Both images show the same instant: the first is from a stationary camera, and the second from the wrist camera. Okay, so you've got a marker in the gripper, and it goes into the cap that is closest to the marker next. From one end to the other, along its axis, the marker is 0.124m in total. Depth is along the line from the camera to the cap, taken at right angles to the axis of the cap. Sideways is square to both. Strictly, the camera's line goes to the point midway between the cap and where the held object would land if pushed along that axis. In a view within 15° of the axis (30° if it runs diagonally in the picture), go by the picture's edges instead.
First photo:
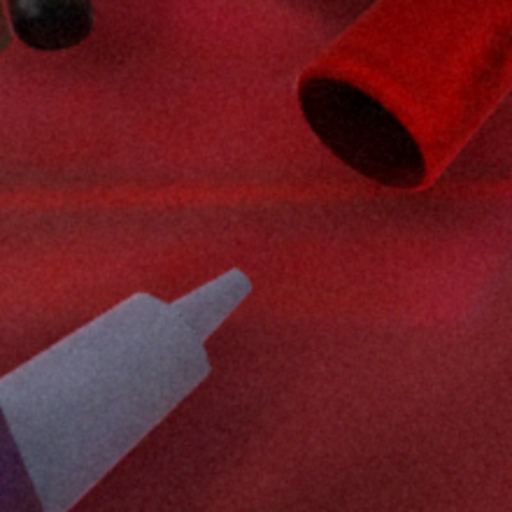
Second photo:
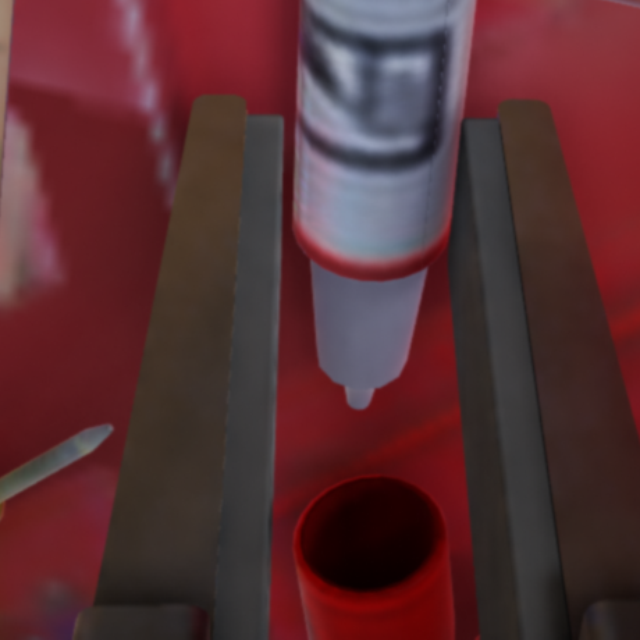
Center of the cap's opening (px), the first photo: (361, 134)
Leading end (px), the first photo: (242, 279)
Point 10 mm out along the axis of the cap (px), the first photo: (287, 211)
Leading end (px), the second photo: (358, 400)
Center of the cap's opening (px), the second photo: (369, 532)
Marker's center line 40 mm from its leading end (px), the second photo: (385, 92)
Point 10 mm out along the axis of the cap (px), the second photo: (361, 464)
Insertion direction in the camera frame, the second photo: [0.06, 0.87, 0.48]
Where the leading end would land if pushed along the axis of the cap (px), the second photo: (370, 509)
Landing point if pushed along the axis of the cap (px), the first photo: (363, 151)

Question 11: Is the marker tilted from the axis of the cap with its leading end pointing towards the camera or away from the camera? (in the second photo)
Away

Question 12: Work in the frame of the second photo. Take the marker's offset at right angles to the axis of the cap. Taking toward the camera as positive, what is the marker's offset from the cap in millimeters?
-3 mm

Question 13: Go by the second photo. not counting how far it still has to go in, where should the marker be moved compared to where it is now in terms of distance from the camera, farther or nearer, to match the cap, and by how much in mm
nearer, 3 mm

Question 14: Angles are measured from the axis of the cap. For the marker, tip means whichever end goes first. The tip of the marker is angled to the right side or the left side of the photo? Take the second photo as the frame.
It is angled to the left side.
